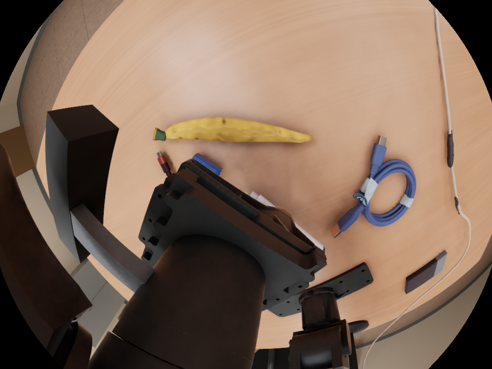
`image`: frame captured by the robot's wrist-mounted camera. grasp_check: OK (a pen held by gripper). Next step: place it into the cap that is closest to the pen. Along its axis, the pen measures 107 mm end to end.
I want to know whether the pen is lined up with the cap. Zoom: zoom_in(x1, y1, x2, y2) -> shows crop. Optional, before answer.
zoom_in(180, 140, 280, 240)
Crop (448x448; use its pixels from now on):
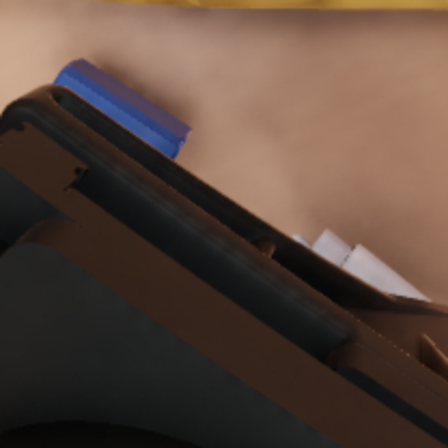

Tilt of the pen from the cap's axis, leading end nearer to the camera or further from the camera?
Further

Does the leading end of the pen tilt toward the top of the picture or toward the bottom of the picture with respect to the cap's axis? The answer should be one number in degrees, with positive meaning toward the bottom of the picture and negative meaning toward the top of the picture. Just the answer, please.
-6

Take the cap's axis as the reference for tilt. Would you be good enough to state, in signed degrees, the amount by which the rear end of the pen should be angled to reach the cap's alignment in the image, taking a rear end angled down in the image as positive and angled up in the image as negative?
-6°
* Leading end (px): [289, 237]
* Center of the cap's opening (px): [171, 160]
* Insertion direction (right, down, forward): [-0.83, -0.55, -0.11]
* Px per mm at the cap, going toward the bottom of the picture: 4.4
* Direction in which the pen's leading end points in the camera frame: [-0.78, -0.63, 0.04]
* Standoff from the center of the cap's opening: 31.9 mm
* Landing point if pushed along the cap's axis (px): [171, 159]
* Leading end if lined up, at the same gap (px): [287, 237]
